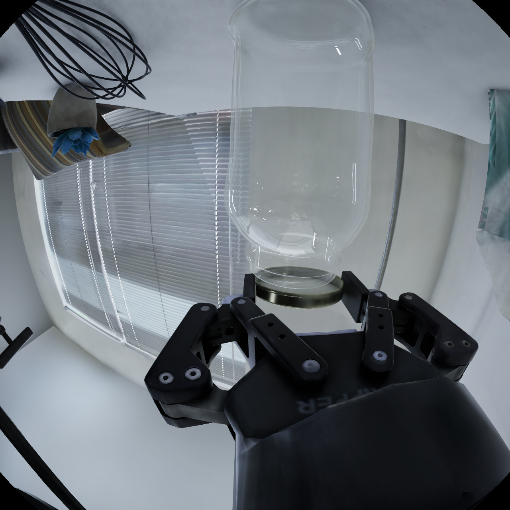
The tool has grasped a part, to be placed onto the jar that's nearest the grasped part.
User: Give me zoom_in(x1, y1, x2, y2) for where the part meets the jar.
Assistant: zoom_in(160, 180, 360, 380)
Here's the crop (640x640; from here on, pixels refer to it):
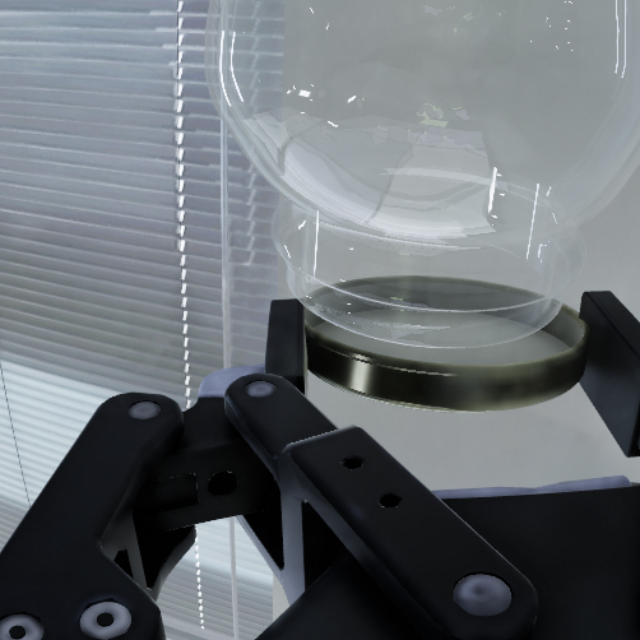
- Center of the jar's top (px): (424, 278)
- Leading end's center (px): (444, 312)
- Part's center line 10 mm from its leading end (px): (440, 353)
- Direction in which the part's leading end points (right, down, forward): [0.03, -0.98, -0.21]
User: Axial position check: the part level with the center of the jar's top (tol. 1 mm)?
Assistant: No
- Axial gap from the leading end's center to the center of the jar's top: 12.3 mm
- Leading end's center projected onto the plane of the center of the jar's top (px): (450, 262)
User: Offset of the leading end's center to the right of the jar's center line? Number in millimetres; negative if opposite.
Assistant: 5.1
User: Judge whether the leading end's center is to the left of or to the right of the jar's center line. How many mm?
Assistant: 5.1 mm right
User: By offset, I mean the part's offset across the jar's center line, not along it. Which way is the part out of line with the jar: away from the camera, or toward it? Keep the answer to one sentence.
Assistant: It is out of line away from the camera.
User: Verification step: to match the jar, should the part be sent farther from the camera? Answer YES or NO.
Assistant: NO
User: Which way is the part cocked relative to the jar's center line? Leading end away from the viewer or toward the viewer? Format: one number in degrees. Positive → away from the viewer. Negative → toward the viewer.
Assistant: 11
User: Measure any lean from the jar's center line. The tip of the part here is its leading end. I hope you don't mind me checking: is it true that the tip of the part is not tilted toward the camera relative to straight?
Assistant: Yes
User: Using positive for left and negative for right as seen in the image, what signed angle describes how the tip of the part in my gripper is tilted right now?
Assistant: 3°
